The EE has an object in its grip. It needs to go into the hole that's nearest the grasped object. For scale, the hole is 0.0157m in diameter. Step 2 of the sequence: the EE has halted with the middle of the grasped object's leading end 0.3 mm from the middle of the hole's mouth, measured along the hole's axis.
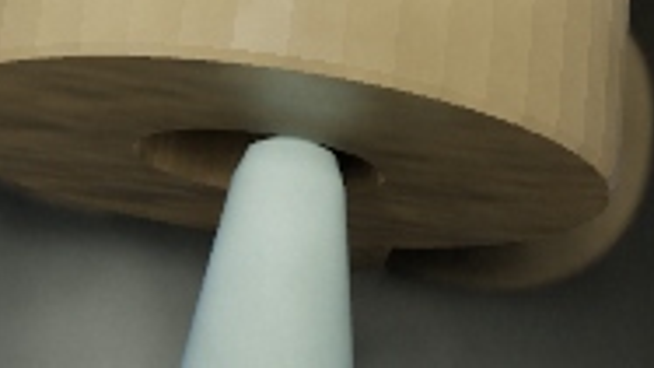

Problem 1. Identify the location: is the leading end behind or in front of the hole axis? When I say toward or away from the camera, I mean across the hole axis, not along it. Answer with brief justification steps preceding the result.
Leading end at [293, 141], hole at [258, 164]
Gap along the axis ≈ 0.3 mm
Pushed straight in, it lands at [293, 137]
Its miss has a component of 31.4 px toward the viewer
Scale that way ≈ 4.05 px/mm
Offset = 31.4 / 4.05 = 7.8 mm
So: In front

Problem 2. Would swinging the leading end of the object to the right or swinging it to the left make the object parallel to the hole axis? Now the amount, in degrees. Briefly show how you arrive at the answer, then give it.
Leading end at [293, 141]
10 mm back along its center line: [274, 311]
If it were straight, that would be at [272, 312]
The difference has a component of 1.9 px to the right
At about 17.54 px/mm, that's 1.9 / 17.54 = 0.1 mm
Its rear end leans asin(0.1 / 10) = 1° that way, so its leading end points to the left
So: Right, 1 deg

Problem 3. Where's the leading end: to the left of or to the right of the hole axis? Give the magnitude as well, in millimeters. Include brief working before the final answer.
Leading end at [293, 141], hole at [258, 164]
Gap along the axis ≈ 0.3 mm
Pushed straight in, it lands at [293, 137]
Its miss has a component of 31.6 px to the right
Scale that way ≈ 16.46 px/mm
Offset = 31.6 / 16.46 = 1.9 mm
So: Right, 1.9 mm

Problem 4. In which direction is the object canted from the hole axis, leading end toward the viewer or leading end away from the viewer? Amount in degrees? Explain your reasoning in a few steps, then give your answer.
If it were straight, the object would be seen about 76° from end-on
It's seen about 75° from end-on
Its rear end leans 76 - 75 = 1° toward the viewer, so its leading end points away from the viewer
So: Away, 1 deg
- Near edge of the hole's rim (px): [261, 132]
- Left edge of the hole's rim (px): [133, 148]
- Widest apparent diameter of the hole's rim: 251 px
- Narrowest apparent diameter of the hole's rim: 60 px
